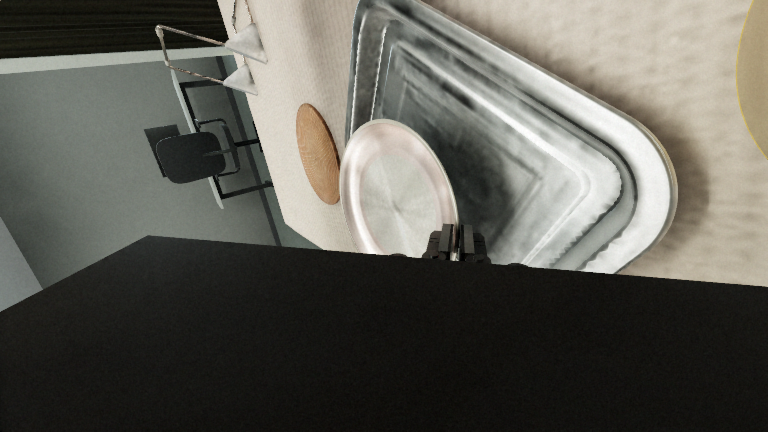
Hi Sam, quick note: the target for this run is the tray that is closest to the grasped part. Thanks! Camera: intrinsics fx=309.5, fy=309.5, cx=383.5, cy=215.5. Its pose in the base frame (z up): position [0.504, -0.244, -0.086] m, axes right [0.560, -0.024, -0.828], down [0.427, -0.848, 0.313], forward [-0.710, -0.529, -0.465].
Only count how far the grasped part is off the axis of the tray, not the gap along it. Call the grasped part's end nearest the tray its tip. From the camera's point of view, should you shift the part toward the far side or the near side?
The near side
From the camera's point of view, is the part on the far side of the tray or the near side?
The far side
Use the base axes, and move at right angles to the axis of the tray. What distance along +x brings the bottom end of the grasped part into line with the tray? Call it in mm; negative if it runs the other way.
11.7
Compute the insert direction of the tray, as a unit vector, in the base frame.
[0.00, 0.00, -1.00]
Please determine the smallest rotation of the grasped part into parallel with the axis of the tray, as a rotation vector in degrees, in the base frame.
[7, -5, 0]
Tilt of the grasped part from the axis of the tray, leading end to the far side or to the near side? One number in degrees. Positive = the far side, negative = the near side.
8
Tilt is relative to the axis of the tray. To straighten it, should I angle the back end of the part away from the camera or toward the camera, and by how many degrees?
Away from the camera, 8 degrees
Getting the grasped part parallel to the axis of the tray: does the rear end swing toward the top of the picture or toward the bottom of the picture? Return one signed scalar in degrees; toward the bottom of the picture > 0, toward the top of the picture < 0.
3
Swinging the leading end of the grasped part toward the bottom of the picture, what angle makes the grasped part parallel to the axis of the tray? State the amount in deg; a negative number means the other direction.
-3
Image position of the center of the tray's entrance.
(428, 167)
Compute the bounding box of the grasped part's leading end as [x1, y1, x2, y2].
[357, 141, 447, 271]
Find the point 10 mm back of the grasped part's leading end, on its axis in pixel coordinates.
(386, 212)
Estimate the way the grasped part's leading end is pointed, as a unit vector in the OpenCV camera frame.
[0.77, -0.25, 0.59]
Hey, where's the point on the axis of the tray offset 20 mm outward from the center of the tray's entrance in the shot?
(408, 174)
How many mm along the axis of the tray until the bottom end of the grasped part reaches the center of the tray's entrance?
23.1 mm
